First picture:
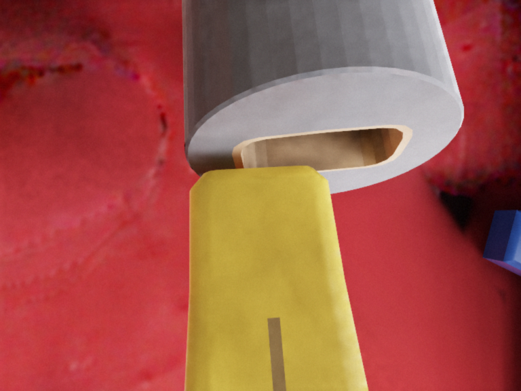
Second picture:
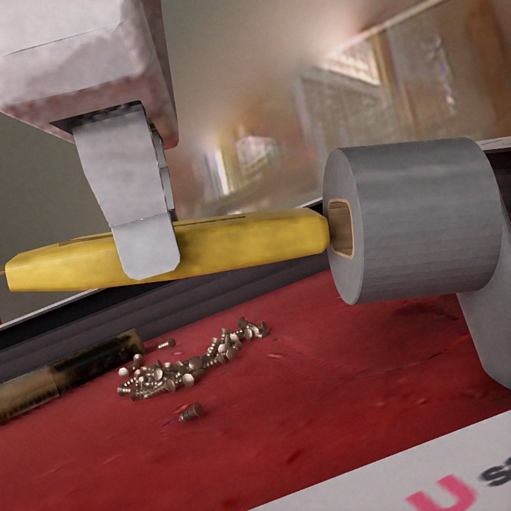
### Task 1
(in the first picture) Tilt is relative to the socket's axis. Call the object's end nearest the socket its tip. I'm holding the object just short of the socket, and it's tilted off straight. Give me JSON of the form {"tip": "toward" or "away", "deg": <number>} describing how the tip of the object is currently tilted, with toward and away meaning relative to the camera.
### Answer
{"tip": "toward", "deg": 2.6}
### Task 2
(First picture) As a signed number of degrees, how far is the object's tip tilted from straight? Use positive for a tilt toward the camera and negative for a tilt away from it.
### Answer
+2.6°
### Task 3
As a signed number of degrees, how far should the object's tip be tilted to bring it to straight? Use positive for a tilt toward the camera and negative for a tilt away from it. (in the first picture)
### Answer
-2.6°
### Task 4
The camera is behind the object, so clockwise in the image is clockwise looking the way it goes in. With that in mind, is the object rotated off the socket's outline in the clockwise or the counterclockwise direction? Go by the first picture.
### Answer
It's rotated off in the clockwise direction.
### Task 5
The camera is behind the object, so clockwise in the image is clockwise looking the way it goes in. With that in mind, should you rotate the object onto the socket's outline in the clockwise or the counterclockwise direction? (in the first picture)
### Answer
Rotate it in the counterclockwise direction.
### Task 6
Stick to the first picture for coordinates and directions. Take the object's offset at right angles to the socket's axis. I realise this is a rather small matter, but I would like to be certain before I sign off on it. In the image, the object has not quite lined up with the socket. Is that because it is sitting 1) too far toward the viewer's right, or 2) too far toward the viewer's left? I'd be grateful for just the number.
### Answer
2
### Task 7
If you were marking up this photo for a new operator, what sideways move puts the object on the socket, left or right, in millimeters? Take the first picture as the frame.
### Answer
Right, 13 mm
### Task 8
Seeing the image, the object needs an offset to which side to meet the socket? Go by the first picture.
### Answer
The right
